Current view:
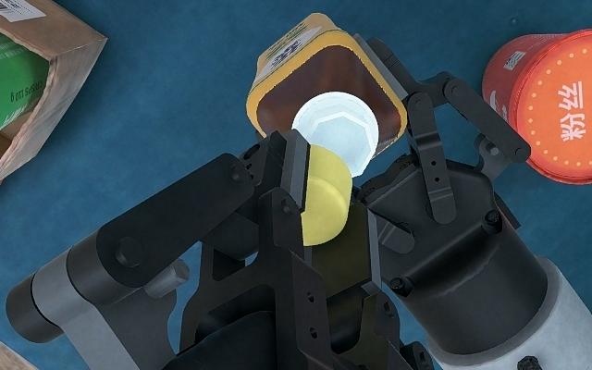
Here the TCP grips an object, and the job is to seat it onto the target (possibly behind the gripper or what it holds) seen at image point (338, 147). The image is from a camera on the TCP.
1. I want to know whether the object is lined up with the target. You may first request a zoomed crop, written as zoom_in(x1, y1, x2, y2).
zoom_in(200, 50, 440, 290)
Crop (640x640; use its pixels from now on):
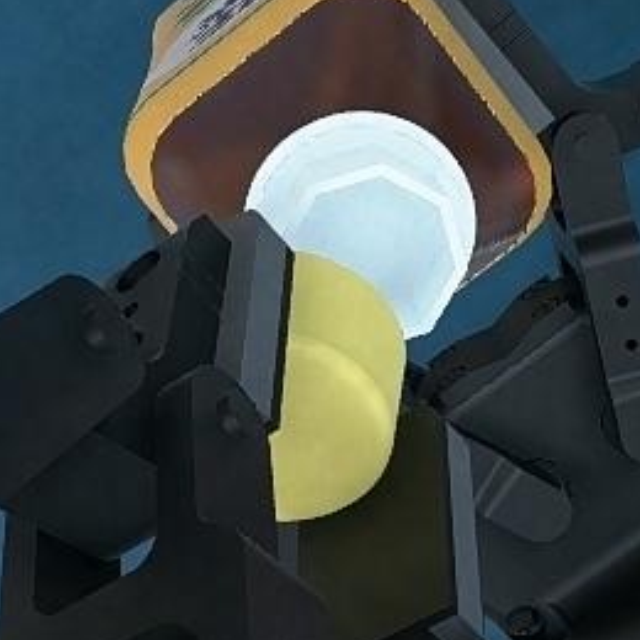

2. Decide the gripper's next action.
Swing the object's back end 14 degrees to the right and 18 degrees toward the viewer, pivoting on its leading end. Shift the object 13.2 mm to the right and 6.9 mm toward the viewer. Then guide it straight on.
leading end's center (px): x=286, y=347
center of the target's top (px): x=370, y=260
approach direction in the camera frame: [-0.03, -0.32, 0.95]
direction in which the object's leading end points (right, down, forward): [0.15, -0.62, 0.77]
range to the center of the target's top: 21.9 cm
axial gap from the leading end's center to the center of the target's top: 6.4 mm
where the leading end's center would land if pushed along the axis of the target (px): x=284, y=331
